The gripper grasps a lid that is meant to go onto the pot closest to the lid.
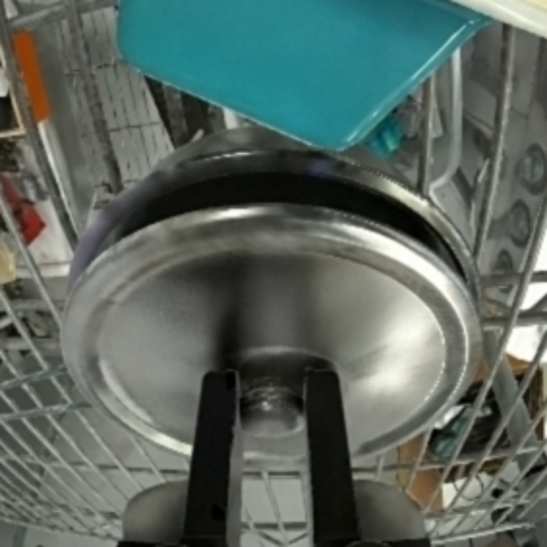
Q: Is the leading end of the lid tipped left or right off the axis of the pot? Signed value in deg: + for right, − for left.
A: -1
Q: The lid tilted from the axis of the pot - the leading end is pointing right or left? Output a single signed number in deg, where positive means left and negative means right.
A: 1
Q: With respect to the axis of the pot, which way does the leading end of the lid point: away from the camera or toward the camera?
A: Toward
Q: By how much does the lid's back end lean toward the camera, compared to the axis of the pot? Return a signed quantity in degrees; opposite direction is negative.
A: -2
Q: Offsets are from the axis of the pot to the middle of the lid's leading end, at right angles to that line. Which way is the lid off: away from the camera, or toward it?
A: away
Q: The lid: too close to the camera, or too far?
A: Too far
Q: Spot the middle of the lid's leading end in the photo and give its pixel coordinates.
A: [271, 384]
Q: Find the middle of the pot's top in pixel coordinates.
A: [274, 352]
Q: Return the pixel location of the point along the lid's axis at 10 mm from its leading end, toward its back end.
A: [270, 421]
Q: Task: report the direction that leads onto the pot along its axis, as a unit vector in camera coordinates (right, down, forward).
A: [0.02, -0.62, 0.78]
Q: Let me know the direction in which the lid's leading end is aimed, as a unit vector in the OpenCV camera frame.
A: [0.00, -0.65, 0.76]
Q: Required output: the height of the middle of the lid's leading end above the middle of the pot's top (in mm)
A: 5.1
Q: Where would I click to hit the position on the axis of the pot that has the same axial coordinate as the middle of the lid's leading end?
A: [273, 369]
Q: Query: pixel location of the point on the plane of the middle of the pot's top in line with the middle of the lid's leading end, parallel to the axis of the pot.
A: [271, 367]
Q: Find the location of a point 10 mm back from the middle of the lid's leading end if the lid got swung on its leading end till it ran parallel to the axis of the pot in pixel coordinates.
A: [270, 420]
